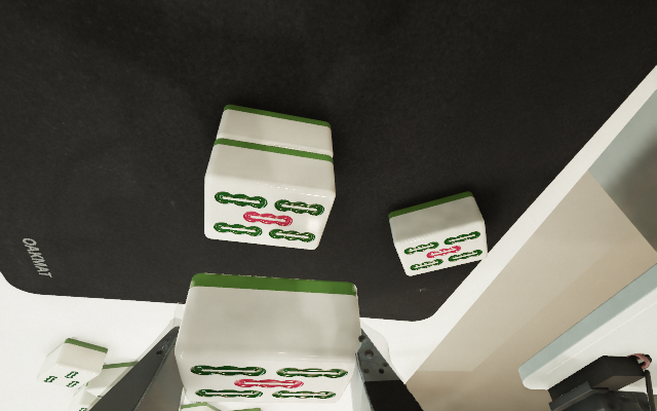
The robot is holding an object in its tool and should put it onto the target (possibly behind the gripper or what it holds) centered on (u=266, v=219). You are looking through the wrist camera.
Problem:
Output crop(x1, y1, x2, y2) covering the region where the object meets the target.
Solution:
crop(120, 70, 460, 410)
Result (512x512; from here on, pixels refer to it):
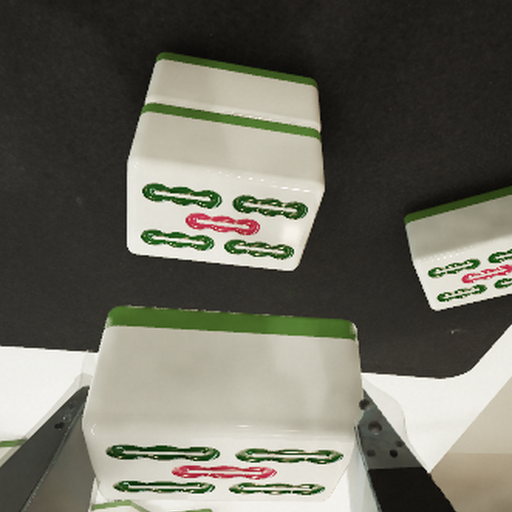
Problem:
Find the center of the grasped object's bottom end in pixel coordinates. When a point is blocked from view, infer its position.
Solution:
(230, 357)
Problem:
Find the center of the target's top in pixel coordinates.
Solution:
(220, 224)
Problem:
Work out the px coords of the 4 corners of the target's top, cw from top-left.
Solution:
(128, 159), (326, 190), (293, 275), (124, 255)
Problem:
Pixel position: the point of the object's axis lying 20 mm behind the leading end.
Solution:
(223, 461)
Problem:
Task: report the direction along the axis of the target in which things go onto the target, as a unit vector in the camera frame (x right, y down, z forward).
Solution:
[-0.04, -0.72, 0.69]
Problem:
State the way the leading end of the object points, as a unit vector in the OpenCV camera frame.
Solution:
[-0.04, -0.72, 0.70]
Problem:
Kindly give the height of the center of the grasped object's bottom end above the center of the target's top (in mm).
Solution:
35 mm
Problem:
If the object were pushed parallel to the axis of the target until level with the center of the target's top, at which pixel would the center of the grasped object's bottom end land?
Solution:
(239, 224)
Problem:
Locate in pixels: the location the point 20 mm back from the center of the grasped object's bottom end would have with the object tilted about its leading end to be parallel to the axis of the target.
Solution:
(224, 462)
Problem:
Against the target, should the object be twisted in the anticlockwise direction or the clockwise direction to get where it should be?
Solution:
clockwise
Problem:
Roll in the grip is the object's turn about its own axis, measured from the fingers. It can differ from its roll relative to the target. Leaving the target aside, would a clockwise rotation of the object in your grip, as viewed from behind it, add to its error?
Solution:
Yes
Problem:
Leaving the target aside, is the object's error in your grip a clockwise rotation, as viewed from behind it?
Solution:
Yes
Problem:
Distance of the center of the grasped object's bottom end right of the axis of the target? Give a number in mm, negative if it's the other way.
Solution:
4
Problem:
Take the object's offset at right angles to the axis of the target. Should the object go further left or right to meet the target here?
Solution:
left
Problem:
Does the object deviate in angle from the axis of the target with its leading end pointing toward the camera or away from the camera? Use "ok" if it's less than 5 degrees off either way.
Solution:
ok
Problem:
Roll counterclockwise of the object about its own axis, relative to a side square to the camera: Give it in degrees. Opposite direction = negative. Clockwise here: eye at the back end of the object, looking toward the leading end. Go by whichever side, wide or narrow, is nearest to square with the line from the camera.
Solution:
-2
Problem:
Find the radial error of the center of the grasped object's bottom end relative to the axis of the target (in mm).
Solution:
4 mm
